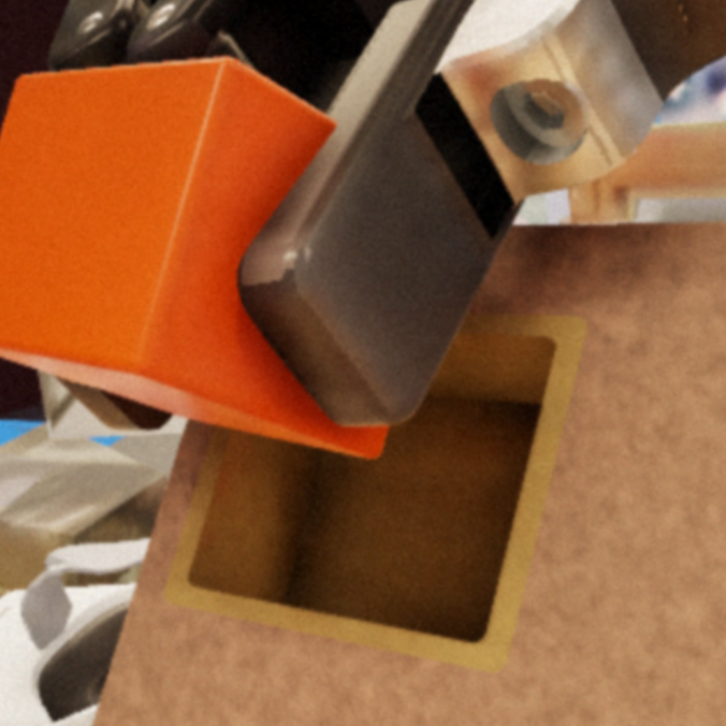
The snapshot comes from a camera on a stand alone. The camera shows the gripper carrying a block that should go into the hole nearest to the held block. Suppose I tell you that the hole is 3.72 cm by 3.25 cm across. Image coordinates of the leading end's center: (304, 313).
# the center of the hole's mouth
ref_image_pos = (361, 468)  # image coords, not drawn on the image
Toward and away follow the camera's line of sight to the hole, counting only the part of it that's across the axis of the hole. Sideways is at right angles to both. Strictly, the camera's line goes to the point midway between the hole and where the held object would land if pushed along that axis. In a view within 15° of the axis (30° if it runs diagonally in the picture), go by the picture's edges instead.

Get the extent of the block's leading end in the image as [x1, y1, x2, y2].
[171, 188, 460, 463]
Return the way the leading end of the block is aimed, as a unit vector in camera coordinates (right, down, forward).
[0.72, 0.24, 0.65]
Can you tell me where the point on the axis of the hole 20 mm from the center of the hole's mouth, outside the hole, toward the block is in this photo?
(263, 397)
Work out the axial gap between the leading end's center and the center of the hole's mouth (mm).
10
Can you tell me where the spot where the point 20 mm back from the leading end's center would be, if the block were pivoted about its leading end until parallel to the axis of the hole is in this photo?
(199, 225)
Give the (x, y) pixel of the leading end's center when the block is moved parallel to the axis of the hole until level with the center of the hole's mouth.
(350, 352)
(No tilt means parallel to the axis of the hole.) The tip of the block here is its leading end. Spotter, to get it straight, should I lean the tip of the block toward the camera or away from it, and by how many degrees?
Away from the camera, 3.7°
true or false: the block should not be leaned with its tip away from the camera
false
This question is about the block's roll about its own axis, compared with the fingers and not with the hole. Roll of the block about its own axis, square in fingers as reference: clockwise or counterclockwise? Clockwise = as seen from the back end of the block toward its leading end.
clockwise
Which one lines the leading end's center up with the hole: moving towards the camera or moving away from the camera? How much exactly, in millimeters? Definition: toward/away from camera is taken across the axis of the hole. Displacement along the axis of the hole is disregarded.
11 mm towards
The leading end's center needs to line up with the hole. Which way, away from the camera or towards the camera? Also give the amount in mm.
11 mm towards
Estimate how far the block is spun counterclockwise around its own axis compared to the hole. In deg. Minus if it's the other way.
-6.8
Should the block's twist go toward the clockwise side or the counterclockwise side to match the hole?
counterclockwise
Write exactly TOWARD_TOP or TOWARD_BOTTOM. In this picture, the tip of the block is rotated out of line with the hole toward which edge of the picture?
TOWARD_TOP
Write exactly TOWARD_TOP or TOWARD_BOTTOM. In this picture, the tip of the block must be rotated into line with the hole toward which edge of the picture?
TOWARD_BOTTOM
